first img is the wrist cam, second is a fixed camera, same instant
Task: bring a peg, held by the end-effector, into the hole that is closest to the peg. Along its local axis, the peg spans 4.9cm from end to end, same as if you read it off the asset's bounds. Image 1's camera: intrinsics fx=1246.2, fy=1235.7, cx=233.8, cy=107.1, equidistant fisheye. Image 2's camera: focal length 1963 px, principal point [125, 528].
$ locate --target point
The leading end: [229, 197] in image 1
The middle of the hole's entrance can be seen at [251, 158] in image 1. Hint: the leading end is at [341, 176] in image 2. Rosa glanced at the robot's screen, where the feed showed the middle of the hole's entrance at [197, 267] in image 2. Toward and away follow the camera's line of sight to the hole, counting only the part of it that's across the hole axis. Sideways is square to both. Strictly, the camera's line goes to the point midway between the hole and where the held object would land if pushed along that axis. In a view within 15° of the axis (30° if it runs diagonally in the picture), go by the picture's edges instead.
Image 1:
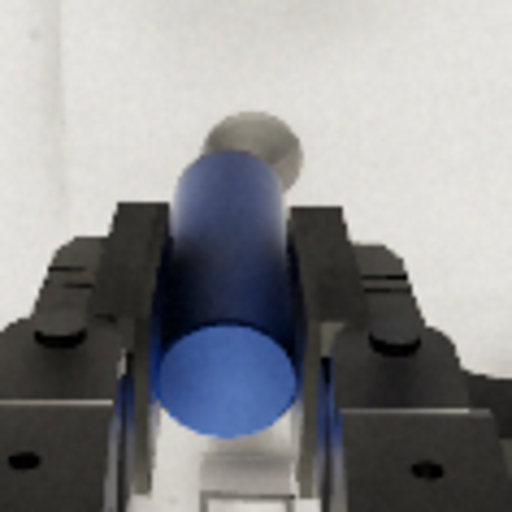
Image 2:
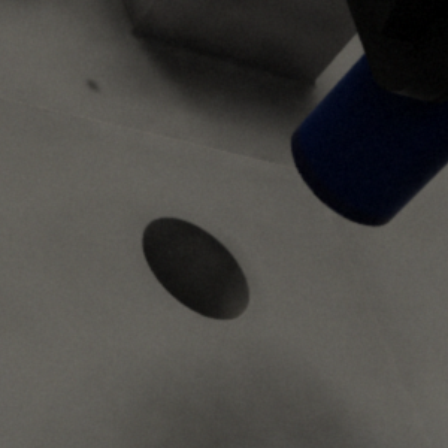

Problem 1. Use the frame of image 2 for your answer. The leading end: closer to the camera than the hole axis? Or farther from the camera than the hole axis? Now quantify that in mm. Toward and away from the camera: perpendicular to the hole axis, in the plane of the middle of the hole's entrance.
0.3 mm closer

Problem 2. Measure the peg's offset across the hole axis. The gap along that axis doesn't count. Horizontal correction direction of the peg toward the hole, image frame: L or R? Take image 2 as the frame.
L
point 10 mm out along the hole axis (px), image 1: [252, 184]
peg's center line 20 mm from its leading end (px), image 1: [228, 262]
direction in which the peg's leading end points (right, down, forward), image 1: [0.00, -0.36, 0.93]
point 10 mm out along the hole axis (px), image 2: [241, 218]
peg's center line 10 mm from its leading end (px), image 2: [392, 122]
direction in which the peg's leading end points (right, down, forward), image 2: [-0.54, 0.53, 0.66]
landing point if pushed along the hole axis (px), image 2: [228, 298]
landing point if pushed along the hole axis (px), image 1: [231, 133]

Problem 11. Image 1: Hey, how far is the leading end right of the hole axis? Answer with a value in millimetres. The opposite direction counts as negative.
-3.5

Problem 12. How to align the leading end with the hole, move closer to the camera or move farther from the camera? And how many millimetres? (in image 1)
4.6 mm farther

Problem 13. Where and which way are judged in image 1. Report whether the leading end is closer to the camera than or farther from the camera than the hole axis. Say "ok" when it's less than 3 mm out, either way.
closer
